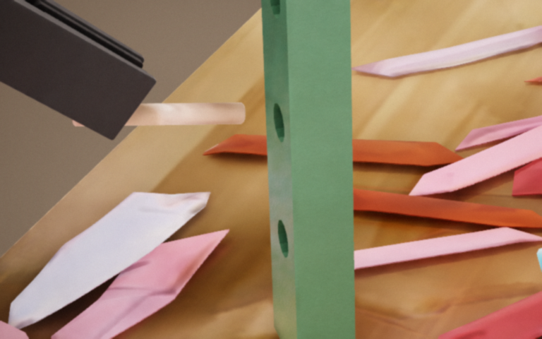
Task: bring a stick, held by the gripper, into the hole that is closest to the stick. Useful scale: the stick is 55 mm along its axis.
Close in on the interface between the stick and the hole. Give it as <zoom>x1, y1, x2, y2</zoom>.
<zoom>120, 0, 320, 200</zoom>
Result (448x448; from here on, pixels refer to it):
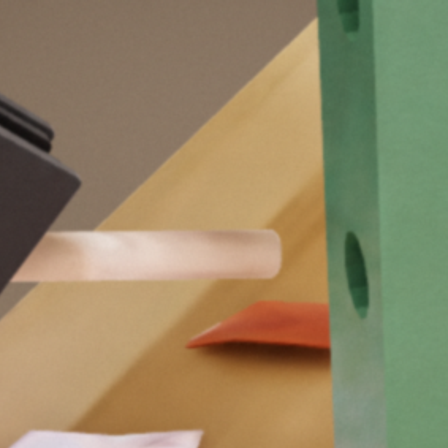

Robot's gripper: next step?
Tilt the stick's back end 8° toward the bottom of the picture and 3° to the far side, pivoting on its leading end. Shift the stick 0.47 cm toward the bottom of the picture and 0.28 cm to the far side. Then push it straight in.
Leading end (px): [276, 253]
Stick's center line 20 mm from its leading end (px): [139, 255]
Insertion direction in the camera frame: [0.96, -0.16, 0.22]
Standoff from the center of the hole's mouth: 1.17 cm
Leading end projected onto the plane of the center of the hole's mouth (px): [355, 241]
